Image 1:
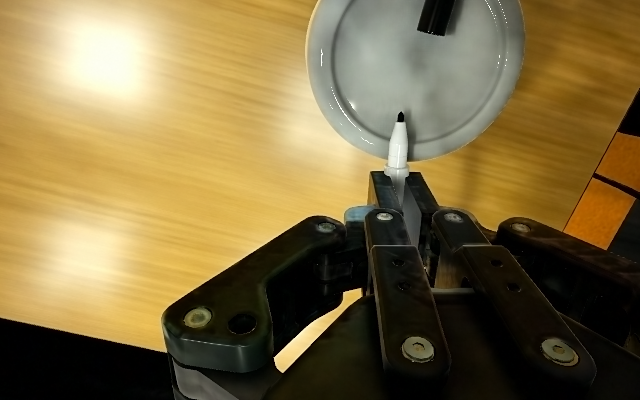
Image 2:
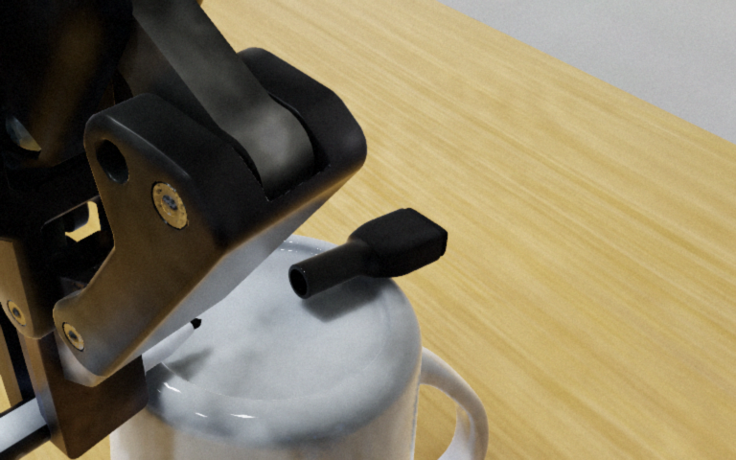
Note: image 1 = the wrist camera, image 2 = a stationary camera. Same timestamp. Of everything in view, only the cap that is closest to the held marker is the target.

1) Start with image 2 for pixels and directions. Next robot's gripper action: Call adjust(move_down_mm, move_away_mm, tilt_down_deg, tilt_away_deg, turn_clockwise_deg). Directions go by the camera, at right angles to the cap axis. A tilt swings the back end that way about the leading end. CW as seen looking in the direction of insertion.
adjust(0.9, -2.2, -7, 9, 0)
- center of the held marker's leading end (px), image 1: (401, 110)
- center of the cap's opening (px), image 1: (430, 33)
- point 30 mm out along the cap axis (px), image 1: (405, 118)
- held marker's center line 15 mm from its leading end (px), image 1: (398, 150)
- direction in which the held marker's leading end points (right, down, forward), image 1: [0.01, -0.93, -0.37]
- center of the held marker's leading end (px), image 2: (201, 319)
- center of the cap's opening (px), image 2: (298, 282)
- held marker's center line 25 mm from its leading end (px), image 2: (118, 370)
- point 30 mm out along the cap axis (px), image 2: (198, 324)
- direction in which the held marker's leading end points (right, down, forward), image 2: [0.61, -0.38, 0.69]
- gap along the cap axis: 27.8 mm
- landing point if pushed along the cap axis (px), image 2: (293, 280)
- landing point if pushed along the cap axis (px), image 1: (423, 32)
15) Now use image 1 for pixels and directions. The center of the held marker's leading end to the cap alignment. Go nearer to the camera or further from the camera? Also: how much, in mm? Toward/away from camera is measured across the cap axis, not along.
0.4 mm nearer
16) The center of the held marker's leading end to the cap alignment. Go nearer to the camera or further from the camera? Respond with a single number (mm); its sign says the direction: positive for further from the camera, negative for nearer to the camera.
-0.4
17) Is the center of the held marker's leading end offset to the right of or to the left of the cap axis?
left
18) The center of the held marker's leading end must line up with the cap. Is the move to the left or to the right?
right
